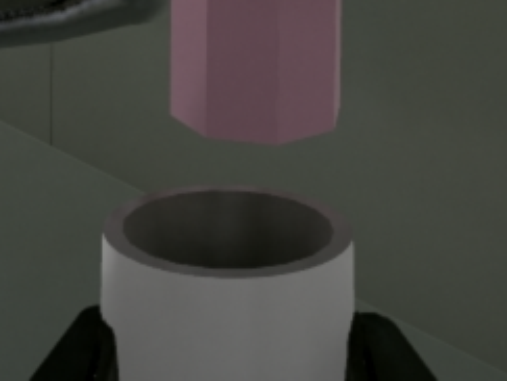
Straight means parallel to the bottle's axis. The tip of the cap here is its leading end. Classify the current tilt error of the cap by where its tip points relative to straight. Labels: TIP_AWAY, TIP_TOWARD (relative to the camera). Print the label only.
TIP_AWAY
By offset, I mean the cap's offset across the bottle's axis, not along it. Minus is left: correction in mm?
3 mm
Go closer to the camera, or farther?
Farther.
